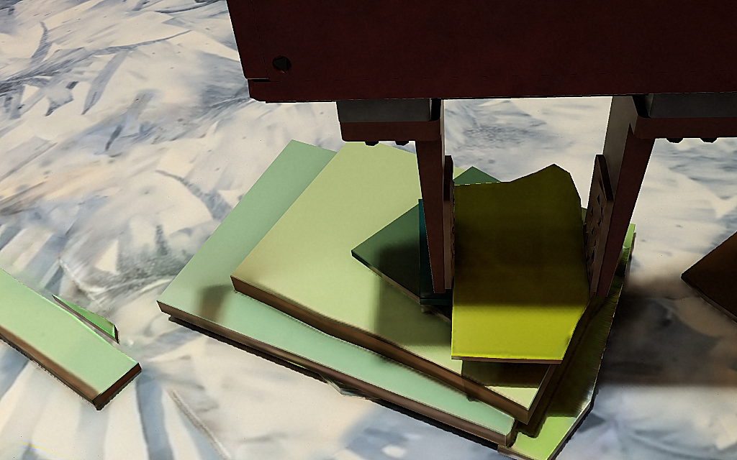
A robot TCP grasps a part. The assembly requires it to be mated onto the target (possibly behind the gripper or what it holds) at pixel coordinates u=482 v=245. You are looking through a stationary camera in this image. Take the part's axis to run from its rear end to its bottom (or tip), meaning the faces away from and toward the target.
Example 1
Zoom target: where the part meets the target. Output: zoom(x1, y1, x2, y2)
zoom(280, 20, 720, 460)
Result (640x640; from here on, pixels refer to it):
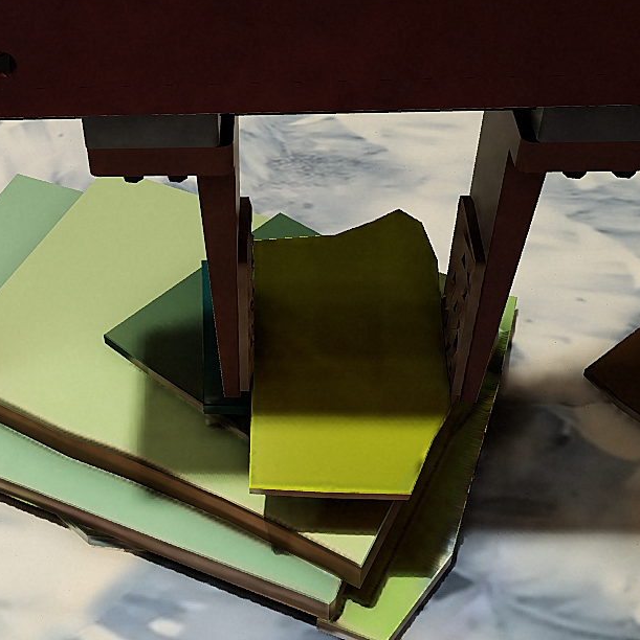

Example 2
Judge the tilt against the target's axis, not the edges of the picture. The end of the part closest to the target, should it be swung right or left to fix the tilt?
It should be swung right.

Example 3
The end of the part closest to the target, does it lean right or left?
It leans left.

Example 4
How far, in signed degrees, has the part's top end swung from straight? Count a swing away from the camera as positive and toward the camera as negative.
-21°

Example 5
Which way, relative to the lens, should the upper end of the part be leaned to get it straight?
Away from the lens

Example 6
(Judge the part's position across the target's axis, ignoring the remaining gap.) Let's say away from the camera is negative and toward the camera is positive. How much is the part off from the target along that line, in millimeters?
+22.8 mm

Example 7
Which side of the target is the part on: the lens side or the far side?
the lens side
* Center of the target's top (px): (295, 327)
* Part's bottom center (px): (346, 349)
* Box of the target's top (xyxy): [190, 255, 409, 409]
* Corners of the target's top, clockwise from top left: (201, 258), (389, 255), (409, 409), (190, 409)
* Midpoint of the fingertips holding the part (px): (345, 358)
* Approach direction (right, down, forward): [0.11, 0.72, 0.68]
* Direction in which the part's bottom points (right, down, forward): [0.12, 0.43, 0.89]
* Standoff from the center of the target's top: 16.0 mm
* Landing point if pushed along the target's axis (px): (344, 396)
